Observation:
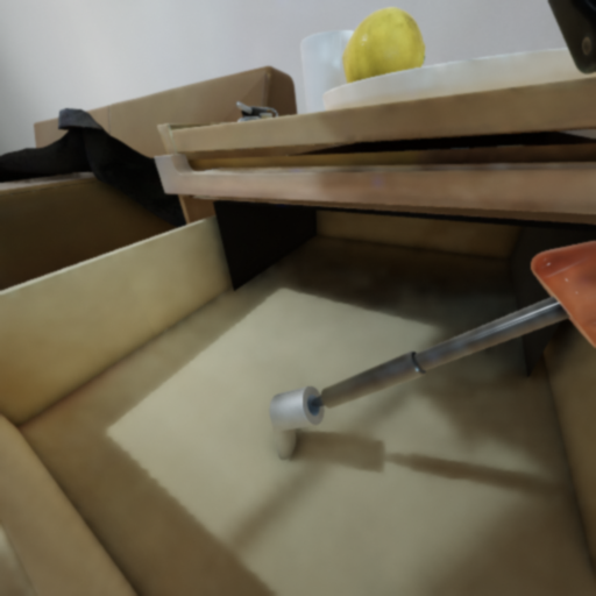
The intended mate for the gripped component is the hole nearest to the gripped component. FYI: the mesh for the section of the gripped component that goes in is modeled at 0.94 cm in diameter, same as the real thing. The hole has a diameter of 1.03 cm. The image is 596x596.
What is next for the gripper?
Swing the gripped component's back end 6° toward the bottom of the picture and 9° away from the viewer, pivoting on its leading end. Shift the gripped component 2 mm away from the viewer. Then guide it straight in.

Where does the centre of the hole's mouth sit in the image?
[313, 404]

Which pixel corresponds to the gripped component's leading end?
[311, 404]

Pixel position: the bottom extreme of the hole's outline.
[315, 415]

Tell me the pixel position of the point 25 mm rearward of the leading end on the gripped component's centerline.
[349, 389]

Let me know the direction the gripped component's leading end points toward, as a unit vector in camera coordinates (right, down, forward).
[-0.64, 0.50, 0.58]

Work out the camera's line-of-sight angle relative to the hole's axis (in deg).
55°

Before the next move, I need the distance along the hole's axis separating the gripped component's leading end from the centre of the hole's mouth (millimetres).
0 mm

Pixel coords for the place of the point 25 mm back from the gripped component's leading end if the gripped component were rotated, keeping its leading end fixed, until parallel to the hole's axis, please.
[355, 395]

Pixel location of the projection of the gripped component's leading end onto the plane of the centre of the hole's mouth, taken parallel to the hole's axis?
[311, 404]

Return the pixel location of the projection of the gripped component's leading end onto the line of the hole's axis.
[313, 404]
